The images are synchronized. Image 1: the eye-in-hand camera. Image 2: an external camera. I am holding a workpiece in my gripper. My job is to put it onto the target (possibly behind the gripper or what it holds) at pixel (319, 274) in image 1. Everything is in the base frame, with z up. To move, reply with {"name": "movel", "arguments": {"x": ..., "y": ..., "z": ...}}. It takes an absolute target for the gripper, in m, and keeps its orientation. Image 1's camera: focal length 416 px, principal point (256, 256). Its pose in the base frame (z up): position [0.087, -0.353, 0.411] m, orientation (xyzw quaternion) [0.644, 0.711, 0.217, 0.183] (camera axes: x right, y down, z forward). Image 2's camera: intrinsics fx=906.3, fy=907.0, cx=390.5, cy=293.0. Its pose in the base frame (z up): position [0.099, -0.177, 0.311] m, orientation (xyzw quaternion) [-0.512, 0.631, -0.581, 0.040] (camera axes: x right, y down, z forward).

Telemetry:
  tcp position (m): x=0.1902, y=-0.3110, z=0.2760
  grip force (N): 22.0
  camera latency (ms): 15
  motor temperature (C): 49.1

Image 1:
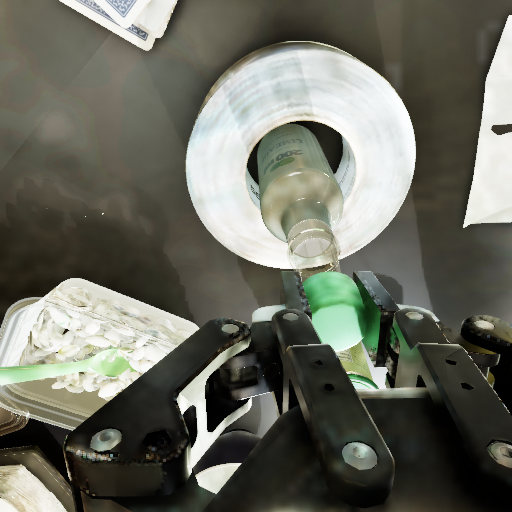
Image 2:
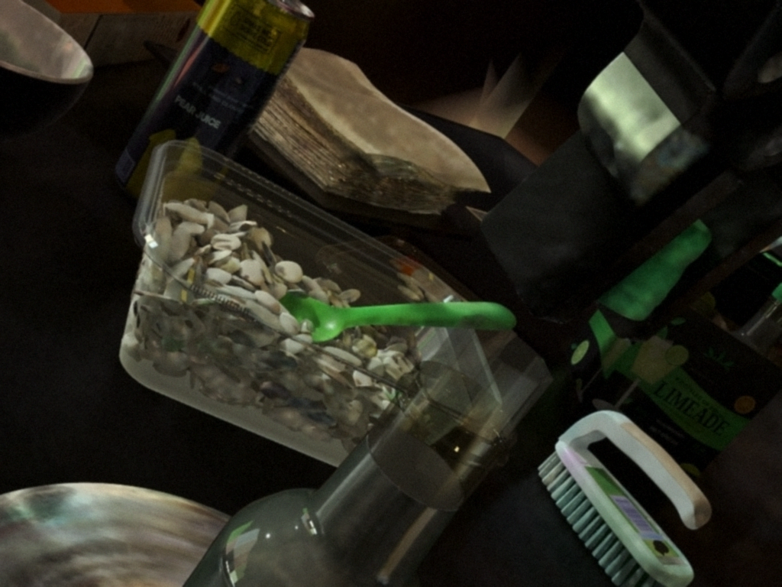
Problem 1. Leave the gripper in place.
{"name": "movel", "arguments": {"x": 0.1902, "y": -0.3110, "z": 0.2760}}
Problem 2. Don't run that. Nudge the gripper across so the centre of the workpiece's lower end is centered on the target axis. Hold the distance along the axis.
{"name": "movel", "arguments": {"x": 0.1934, "y": -0.3105, "z": 0.2760}}
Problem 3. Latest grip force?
22.0 N
